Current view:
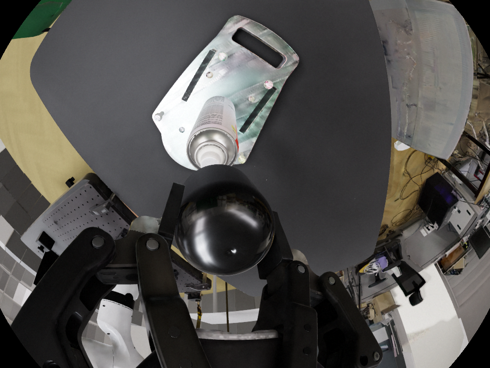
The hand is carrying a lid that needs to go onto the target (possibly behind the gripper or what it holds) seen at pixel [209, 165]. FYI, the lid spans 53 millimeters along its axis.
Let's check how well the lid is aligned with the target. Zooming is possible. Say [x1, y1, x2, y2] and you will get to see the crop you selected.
[140, 100, 320, 280]
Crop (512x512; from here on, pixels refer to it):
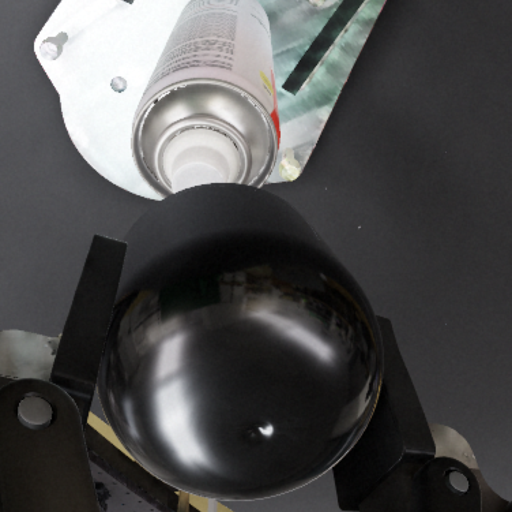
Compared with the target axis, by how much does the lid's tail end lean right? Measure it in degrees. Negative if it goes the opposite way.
6
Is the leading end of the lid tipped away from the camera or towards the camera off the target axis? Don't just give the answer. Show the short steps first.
If it were straight, the lid would be seen about 44° from end-on
It's seen about 24° from end-on
Its tail end leans 44 - 24 = 20° towards the camera, so its leading end points away from the camera
So: Away
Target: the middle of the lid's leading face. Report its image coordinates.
(221, 292)
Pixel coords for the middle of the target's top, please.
(198, 187)
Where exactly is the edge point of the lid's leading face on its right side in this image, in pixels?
(328, 296)
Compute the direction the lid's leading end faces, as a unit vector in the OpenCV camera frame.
[-0.23, -0.31, 0.92]
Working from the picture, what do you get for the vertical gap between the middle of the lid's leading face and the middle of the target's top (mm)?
44.6
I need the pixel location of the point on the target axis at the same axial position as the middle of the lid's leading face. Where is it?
(185, 290)
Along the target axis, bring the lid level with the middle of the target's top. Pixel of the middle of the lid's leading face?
(226, 188)
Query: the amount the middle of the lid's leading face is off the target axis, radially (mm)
8.6
